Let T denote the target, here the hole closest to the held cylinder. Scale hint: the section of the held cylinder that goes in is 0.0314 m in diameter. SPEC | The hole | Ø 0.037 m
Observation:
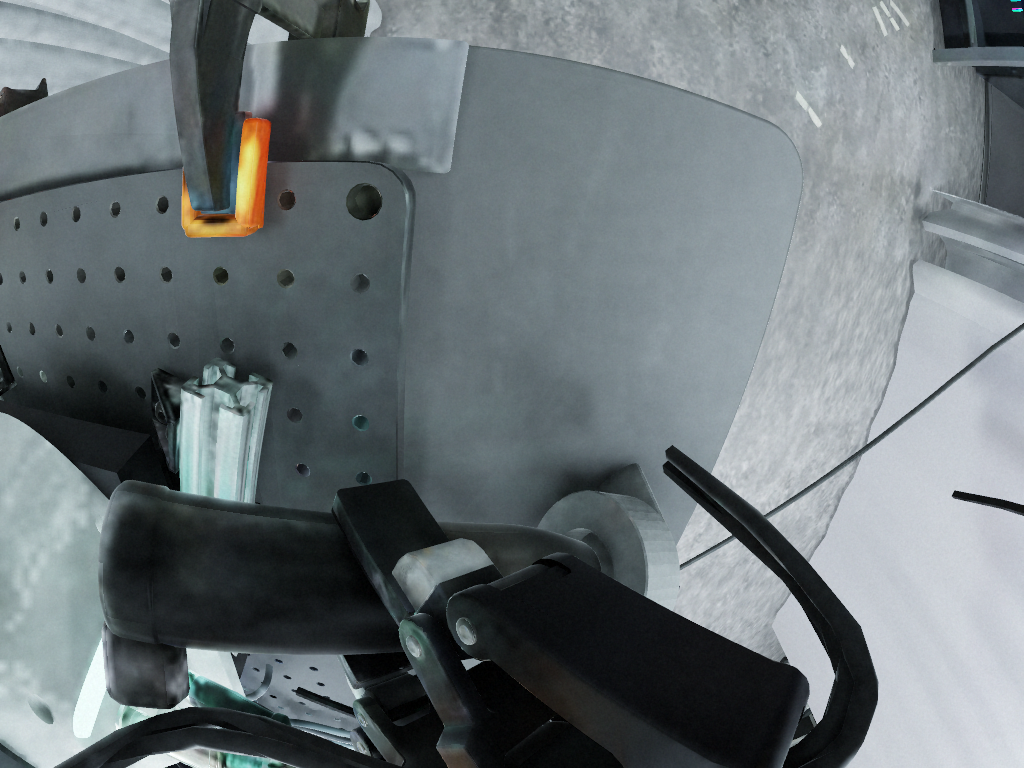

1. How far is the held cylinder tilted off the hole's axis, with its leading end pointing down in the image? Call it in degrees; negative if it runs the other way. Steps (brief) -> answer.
Leading end at [580, 573]
50 mm back along its center line: [462, 583]
If it were straight, that would be at [462, 572]
The difference has a component of 11.1 px down in the image
At about 3.15 px/mm, that's 11.1 / 3.15 = 3.5 mm
Its back end leans asin(3.5 / 50) = 4° that way, so its leading end points up in the image
So: -4
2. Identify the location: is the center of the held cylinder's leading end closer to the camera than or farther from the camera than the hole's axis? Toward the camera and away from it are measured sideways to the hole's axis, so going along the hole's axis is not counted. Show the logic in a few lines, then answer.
Leading end at [580, 573], hole at [577, 575]
Gap along the axis ≈ 1.2 mm
Pushed straight in, it lands at [582, 573]
Its miss has a component of 4.7 px closer to the camera
Scale that way ≈ 1.84 px/mm
Offset = 4.7 / 1.84 = 2.6 mm
So: closer
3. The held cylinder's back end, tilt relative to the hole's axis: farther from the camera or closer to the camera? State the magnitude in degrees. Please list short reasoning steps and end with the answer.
If it were straight, the held cylinder would be seen about 46° from end-on
It's seen about 46° from end-on
Its back end leans 46 - 46 = 0°
So: 0°
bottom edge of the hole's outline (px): [577, 623]
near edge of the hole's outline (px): [614, 574]
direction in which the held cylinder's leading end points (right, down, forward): [0.81, 0.19, 0.55]
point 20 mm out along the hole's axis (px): [536, 576]
